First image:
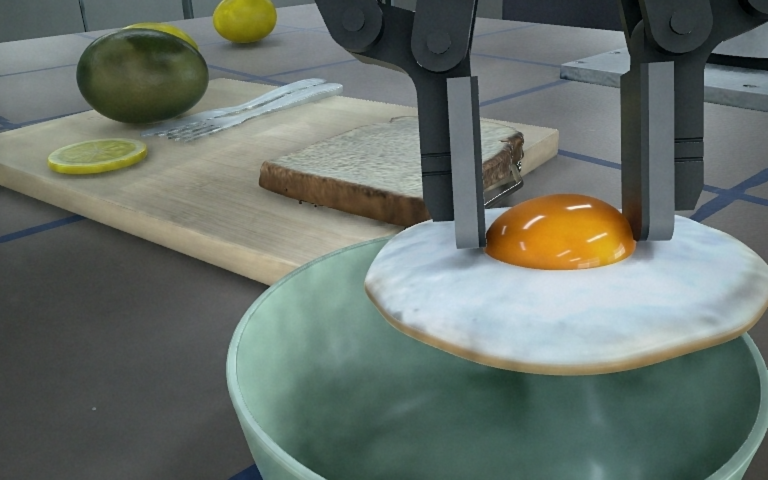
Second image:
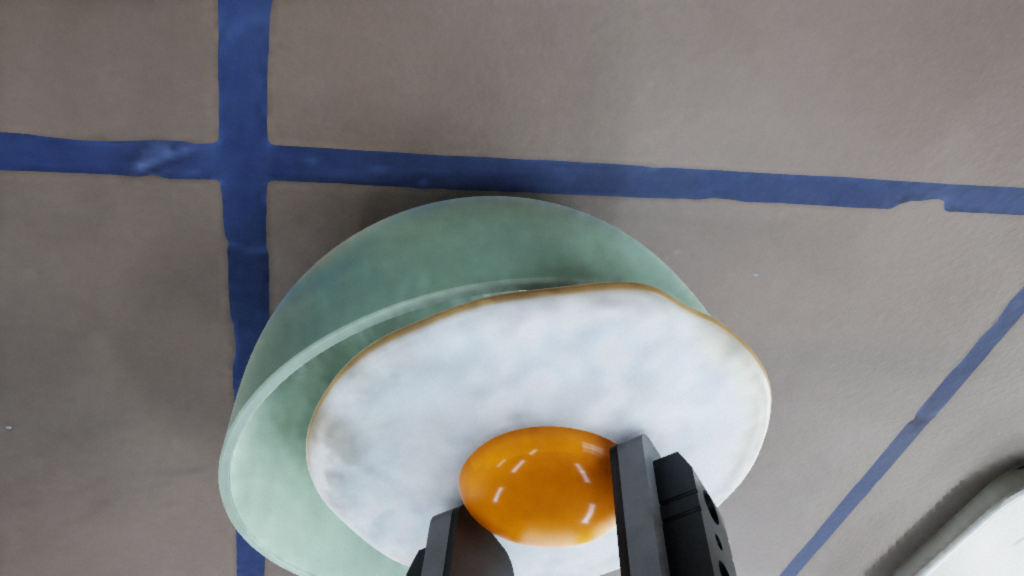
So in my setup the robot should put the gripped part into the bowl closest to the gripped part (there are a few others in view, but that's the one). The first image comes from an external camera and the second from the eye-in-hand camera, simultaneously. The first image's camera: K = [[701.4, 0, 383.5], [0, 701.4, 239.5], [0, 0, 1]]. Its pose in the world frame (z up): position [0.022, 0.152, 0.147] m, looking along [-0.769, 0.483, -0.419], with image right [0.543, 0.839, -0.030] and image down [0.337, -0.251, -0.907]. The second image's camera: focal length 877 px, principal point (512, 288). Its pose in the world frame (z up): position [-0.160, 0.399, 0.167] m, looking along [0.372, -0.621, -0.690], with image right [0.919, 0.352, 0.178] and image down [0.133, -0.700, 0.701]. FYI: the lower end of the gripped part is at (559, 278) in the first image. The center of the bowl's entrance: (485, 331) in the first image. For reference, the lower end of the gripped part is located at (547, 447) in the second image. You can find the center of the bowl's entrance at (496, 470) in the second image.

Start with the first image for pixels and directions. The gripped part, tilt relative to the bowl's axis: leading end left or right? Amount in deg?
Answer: right, 4°
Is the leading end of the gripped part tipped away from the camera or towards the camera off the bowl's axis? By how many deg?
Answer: towards, 5°
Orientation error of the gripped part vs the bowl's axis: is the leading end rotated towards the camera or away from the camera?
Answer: towards
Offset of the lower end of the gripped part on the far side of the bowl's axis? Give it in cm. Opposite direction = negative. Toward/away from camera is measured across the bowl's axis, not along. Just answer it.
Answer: +1.31
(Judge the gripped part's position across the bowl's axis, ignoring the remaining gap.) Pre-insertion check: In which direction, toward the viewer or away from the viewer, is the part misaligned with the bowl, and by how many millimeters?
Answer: Away from the viewer, 13.1 mm
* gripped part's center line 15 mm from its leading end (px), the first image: (560, 219)
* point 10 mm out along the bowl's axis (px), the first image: (487, 293)
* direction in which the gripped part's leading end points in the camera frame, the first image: [0.08, 0.94, 0.33]
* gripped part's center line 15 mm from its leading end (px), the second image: (556, 510)
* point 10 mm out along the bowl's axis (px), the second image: (503, 509)
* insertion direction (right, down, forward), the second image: [-0.18, -0.70, 0.69]
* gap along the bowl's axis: 0.83 cm
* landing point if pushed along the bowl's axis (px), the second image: (539, 414)
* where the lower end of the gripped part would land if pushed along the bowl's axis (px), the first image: (557, 308)
